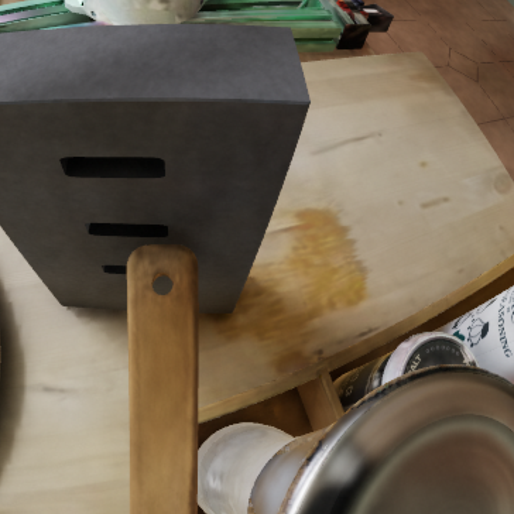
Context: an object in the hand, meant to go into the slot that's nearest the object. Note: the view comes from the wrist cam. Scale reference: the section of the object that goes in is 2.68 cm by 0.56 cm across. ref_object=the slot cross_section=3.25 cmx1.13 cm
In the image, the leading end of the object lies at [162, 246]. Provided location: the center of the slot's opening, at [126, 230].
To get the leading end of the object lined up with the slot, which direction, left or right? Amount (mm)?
Left, 14 mm
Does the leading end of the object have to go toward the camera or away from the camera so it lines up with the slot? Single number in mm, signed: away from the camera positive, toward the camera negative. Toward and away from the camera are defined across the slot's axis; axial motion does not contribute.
1
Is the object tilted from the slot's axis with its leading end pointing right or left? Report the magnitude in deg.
Left, 4°
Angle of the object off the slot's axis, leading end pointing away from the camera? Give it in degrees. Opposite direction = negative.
-8
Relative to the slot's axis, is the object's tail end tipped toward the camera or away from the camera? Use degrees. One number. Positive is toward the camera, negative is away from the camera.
-8
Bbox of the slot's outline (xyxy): [83, 222, 168, 237]
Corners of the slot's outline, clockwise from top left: [83, 222], [167, 224], [168, 237], [89, 235]
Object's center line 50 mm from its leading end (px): [162, 378]
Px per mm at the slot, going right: 2.5
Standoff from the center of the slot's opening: 6 mm
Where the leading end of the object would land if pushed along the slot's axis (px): [162, 231]
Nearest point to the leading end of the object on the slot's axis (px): [125, 245]
